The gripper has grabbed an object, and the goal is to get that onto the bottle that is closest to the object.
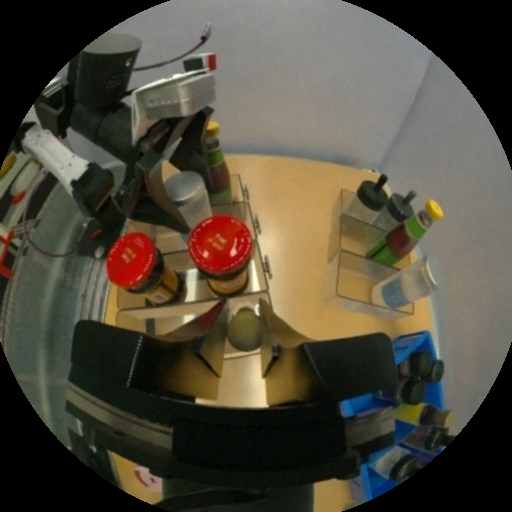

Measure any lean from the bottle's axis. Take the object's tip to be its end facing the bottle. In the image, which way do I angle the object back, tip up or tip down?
Tip down
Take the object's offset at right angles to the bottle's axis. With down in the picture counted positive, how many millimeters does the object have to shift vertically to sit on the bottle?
-13.0 mm
